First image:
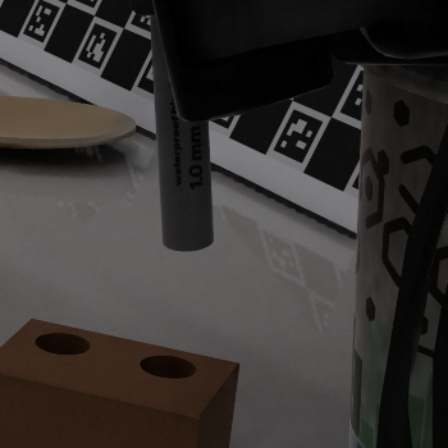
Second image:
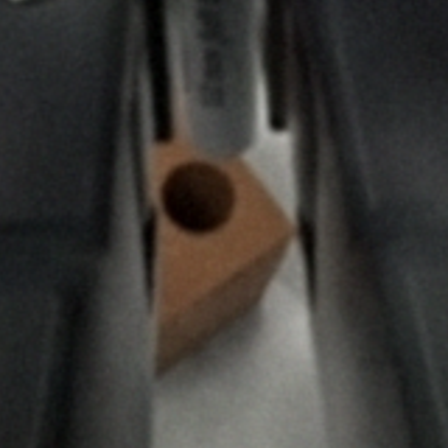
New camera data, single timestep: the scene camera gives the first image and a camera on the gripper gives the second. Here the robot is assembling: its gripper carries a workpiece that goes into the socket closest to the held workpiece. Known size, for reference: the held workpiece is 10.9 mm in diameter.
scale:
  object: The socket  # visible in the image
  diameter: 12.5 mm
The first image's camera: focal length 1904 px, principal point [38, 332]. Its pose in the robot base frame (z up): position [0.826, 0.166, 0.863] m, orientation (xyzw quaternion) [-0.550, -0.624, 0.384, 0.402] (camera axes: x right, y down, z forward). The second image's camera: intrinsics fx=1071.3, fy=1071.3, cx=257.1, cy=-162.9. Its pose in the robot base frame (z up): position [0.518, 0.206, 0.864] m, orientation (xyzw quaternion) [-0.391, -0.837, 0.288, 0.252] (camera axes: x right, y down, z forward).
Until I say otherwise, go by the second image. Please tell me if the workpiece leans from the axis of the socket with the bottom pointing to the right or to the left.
right

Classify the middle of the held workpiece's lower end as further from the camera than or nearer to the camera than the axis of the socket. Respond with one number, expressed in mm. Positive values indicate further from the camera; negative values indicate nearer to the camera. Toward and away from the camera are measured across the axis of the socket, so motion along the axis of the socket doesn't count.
-4.3

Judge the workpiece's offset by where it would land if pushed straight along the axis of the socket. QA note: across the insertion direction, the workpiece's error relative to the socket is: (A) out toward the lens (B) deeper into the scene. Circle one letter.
A

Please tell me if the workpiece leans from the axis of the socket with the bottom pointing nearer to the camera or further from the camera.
further
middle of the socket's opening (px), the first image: [168, 366]
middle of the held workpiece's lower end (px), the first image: [188, 240]
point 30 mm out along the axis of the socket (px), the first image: [182, 238]
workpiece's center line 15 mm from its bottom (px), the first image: [184, 175]
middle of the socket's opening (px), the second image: [198, 196]
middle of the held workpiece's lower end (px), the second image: [221, 123]
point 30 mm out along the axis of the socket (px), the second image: [231, 104]
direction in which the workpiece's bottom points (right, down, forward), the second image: [-0.01, 0.69, 0.72]
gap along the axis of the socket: 31.3 mm
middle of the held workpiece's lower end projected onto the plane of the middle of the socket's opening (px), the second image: [187, 219]
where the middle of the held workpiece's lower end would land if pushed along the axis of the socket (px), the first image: [172, 374]
